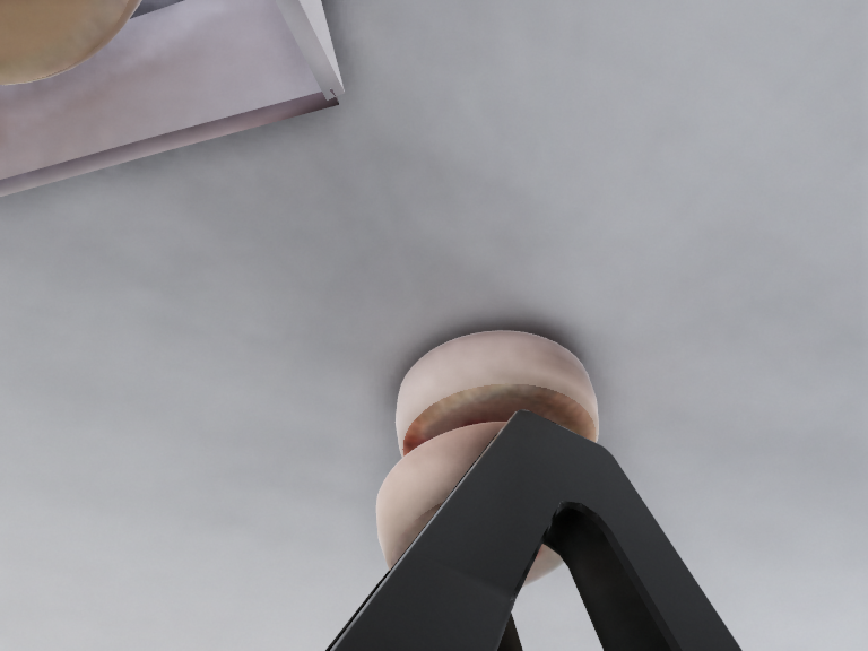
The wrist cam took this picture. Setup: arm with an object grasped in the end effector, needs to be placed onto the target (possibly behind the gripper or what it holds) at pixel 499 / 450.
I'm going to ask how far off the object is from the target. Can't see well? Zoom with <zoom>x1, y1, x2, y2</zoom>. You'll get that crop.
<zoom>260, 161, 750, 651</zoom>
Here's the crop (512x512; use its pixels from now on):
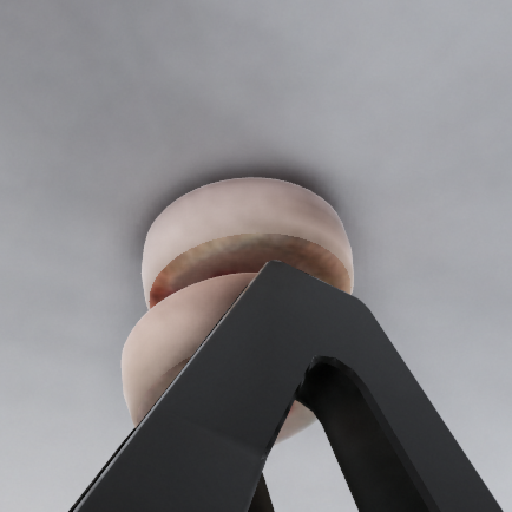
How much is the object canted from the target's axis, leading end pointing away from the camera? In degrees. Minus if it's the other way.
1
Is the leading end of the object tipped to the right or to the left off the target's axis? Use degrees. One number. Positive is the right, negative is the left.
-10
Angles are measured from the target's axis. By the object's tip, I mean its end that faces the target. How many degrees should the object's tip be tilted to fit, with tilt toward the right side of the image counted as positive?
10°
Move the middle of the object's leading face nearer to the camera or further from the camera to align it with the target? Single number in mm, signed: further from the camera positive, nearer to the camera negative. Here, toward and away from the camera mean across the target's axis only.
-2.4
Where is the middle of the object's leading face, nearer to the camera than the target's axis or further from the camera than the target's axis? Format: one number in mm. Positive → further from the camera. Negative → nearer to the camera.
2.4
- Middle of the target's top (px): [250, 302]
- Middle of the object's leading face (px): [223, 335]
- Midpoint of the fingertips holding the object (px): [252, 366]
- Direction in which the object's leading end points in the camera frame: [-0.21, -0.68, 0.70]
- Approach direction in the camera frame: [-0.04, -0.72, 0.69]
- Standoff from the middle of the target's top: 3.0 mm
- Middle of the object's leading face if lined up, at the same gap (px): [252, 322]
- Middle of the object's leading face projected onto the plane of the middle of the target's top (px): [221, 316]
